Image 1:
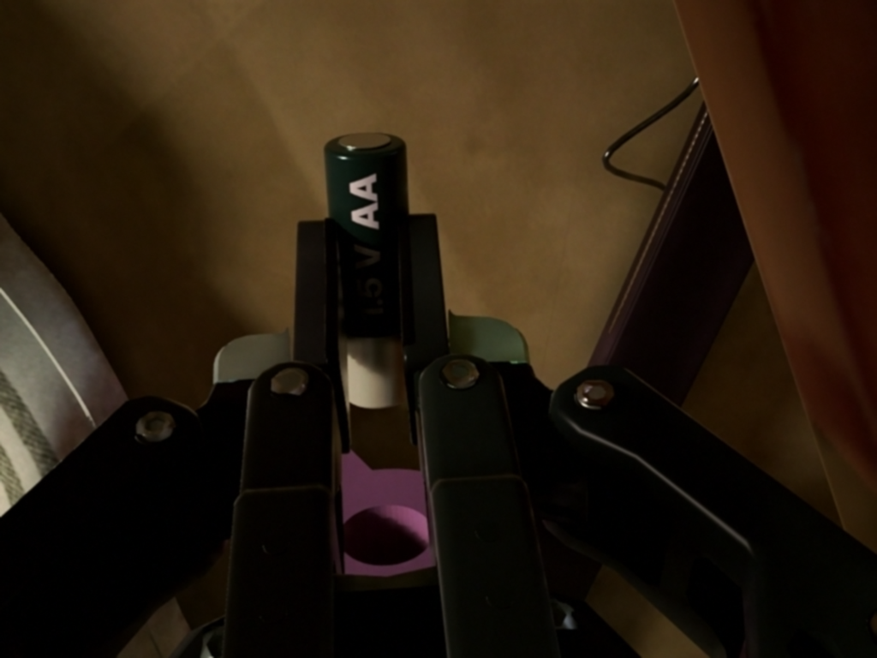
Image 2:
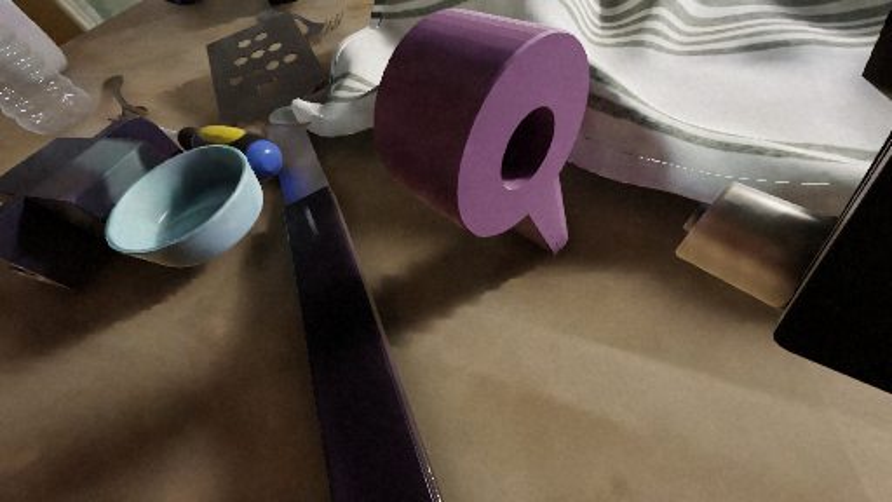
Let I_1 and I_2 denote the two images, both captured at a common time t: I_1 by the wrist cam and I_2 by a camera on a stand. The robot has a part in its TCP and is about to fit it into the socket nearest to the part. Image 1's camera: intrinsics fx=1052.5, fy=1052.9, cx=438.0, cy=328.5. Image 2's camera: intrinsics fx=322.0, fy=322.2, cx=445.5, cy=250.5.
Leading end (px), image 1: (379, 397)
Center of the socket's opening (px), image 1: (385, 534)
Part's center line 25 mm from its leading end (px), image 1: (372, 277)
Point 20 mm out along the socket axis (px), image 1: (381, 455)
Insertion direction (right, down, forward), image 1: [0.02, 0.88, 0.47]
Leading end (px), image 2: (692, 214)
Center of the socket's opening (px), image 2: (528, 150)
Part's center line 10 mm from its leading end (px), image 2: (760, 245)
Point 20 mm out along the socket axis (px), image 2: (609, 186)
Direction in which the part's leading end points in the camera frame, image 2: [-0.68, -0.54, 0.50]
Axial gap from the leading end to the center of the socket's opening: 34.9 mm
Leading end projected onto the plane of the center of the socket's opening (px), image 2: (528, 143)
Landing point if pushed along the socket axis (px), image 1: (387, 540)

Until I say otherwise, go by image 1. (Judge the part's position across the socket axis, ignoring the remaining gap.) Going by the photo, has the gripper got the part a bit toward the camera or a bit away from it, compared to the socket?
A bit toward the camera, 2.1 mm.

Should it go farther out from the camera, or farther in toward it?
Farther out from the camera, 2.1 mm.

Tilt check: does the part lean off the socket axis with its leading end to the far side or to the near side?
Near side

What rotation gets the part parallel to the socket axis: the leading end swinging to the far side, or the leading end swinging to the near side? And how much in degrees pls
2° to the far side
